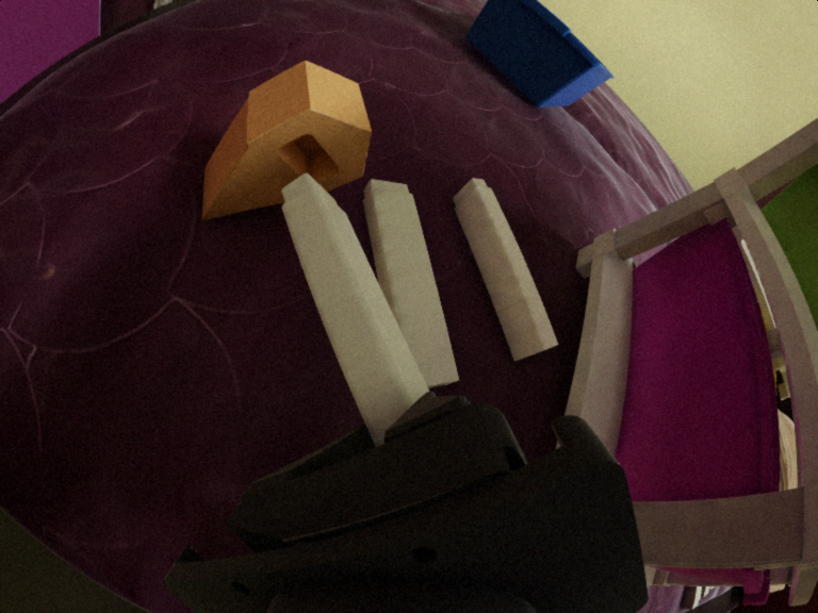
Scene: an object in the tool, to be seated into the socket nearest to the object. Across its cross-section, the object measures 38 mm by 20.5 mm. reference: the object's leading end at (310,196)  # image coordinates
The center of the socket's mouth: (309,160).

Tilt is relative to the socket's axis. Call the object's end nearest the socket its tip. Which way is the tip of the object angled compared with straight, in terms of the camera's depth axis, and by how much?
Away from the camera, 4°
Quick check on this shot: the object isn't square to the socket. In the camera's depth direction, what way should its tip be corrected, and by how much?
Toward the camera, 4°
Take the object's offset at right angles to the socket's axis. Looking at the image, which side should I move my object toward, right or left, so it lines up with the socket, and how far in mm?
Right, 2.2 mm
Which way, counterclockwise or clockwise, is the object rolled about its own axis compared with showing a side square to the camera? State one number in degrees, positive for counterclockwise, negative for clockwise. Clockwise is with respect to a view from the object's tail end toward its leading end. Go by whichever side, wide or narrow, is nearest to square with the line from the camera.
18
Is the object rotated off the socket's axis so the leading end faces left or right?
left
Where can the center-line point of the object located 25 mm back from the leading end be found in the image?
(324,232)
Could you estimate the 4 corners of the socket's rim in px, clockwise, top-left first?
(273,150), (309,131), (342,170), (310,185)
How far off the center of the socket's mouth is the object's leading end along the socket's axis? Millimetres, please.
25.4 mm
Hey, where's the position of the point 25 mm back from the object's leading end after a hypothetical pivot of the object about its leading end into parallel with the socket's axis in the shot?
(315,236)
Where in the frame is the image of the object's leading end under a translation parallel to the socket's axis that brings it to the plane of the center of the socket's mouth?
(305,161)
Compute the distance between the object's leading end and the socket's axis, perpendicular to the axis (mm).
2.2
